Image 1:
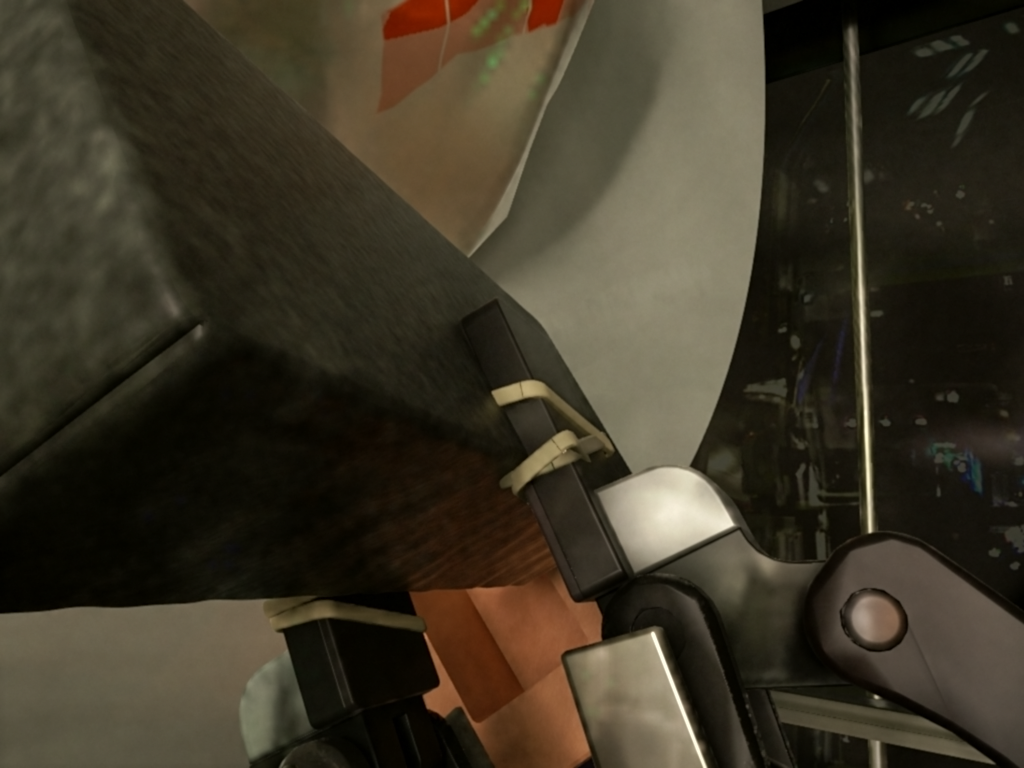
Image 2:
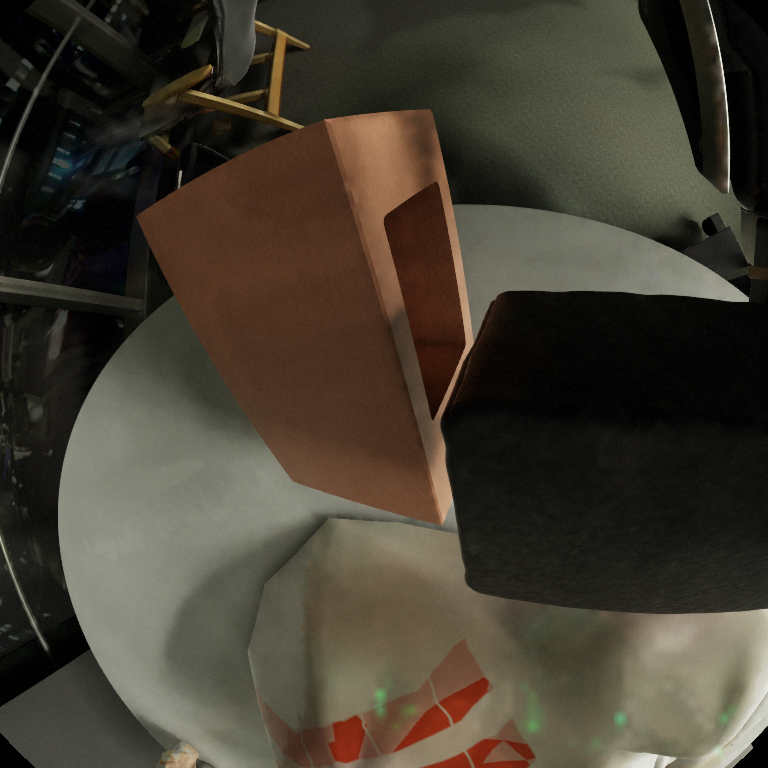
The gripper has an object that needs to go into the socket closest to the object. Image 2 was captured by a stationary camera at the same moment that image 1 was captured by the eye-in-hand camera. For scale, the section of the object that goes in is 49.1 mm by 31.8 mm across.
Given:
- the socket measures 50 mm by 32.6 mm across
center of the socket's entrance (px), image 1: (476, 589)
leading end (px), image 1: (535, 450)
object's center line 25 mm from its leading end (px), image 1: (490, 431)
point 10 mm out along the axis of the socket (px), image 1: (458, 588)
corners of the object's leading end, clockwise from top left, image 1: (433, 404), (545, 327), (652, 503), (524, 582)
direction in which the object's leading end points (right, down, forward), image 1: [0.36, 0.22, 0.91]
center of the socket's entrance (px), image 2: (437, 298)
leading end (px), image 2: (478, 455)
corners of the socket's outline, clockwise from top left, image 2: (381, 217), (437, 179), (466, 345), (432, 423)
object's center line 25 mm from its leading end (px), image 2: (621, 469)
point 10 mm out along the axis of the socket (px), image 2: (479, 299)
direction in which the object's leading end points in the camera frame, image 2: [-0.88, -0.05, 0.47]
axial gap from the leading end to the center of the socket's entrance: 17 mm
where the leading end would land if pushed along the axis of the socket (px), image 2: (393, 440)
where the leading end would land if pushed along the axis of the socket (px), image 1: (558, 463)

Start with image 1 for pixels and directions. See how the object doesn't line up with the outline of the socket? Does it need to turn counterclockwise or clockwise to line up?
counterclockwise

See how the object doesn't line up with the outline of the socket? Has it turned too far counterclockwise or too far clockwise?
clockwise

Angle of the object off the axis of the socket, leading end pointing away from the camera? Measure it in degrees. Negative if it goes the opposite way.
+0.5

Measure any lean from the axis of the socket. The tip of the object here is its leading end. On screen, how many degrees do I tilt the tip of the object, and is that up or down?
2.6°, down

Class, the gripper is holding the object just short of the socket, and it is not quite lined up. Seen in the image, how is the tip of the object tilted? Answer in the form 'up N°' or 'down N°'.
up 2.6°

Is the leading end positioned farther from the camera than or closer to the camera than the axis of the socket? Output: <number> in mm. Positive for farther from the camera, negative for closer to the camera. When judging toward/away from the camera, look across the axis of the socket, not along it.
-12

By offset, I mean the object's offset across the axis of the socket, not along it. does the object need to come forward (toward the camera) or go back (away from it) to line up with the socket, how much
back, 12 mm

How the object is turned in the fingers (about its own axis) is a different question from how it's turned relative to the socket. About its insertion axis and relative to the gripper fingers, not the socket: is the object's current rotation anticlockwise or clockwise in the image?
anticlockwise

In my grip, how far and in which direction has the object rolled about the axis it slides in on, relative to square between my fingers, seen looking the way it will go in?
4.3° counterclockwise

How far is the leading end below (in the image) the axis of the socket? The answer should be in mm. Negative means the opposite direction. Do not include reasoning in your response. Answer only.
-33

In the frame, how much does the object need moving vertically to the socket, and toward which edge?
33 mm, toward the bottom edge

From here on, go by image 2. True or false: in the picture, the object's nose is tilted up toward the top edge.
False

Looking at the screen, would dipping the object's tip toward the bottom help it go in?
No
